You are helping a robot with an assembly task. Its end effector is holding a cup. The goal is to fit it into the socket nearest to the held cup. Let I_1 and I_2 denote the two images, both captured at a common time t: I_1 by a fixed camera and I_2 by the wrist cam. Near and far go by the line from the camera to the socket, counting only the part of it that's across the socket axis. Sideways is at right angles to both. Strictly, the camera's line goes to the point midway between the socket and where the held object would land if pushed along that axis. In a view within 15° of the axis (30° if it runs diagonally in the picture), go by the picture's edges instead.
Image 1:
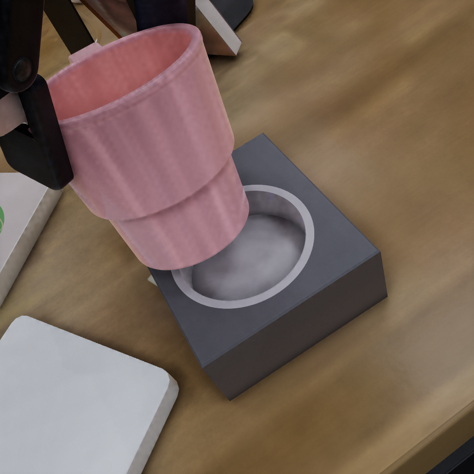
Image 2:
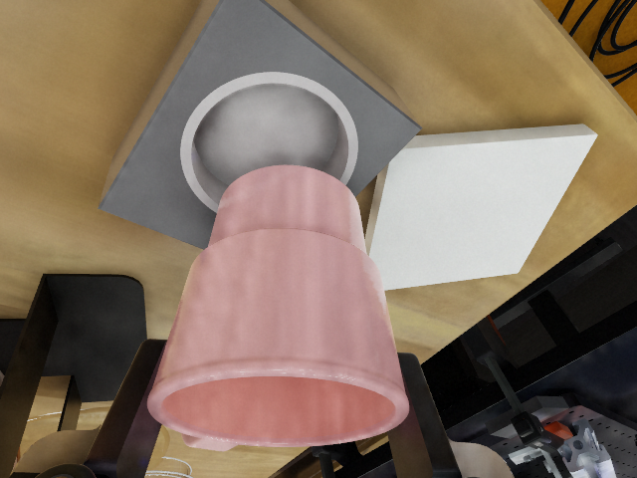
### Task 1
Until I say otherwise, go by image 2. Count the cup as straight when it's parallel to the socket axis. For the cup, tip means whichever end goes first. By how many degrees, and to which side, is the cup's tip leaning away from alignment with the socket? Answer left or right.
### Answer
11 degrees, right

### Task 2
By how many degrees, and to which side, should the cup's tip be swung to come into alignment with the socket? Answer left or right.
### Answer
11 degrees, left

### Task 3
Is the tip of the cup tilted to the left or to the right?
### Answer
The tip is tilted to the right.

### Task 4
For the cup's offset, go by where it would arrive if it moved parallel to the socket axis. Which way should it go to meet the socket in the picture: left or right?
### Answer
Left

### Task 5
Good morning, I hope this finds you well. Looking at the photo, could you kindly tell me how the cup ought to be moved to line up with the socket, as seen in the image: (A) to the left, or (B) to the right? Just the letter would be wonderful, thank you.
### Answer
A

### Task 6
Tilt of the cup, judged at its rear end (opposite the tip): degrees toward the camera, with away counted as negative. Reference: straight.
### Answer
-8°

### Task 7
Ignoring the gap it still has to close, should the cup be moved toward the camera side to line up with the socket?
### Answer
Yes

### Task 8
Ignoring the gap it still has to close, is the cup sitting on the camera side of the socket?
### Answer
No
